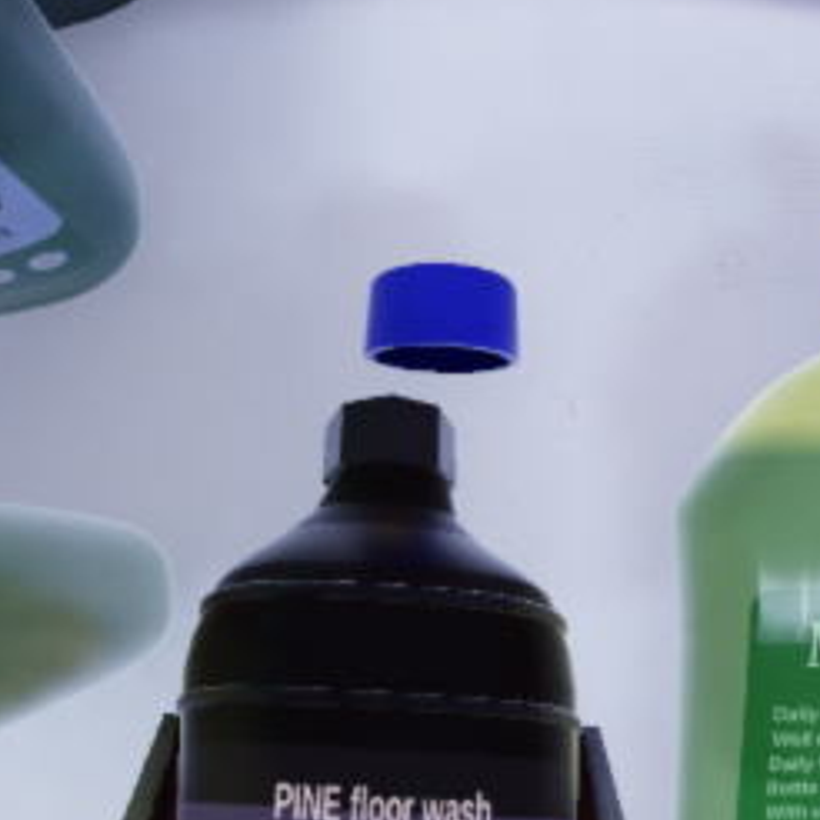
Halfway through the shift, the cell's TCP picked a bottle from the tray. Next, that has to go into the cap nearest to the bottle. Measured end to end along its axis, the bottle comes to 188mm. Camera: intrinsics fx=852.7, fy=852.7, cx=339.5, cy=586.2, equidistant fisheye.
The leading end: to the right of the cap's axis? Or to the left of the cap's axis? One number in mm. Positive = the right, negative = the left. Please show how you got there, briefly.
Leading end at [390, 427], cap at [441, 359]
Gap along the axis ≈ 14.3 mm
Pushed straight in, it lands at [392, 361]
Its miss has a component of 48.3 px to the left
Scale that way ≈ 4.76 px/mm
Offset = 48.3 / 4.76 = 10.1 mm
Answer: -10.1
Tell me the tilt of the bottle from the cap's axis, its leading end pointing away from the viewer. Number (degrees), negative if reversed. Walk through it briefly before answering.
If it were straight, the bottle would be seen about 84° from end-on
It's seen about 61° from end-on
Its rear end leans 84 - 61 = 23° toward the viewer, so its leading end points away from the viewer
Answer: 23
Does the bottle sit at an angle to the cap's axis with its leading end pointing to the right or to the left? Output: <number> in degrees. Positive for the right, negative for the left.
-1
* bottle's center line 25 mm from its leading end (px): [386, 536]
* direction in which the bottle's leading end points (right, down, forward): [0.06, -0.95, 0.32]
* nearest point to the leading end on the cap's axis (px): [439, 427]
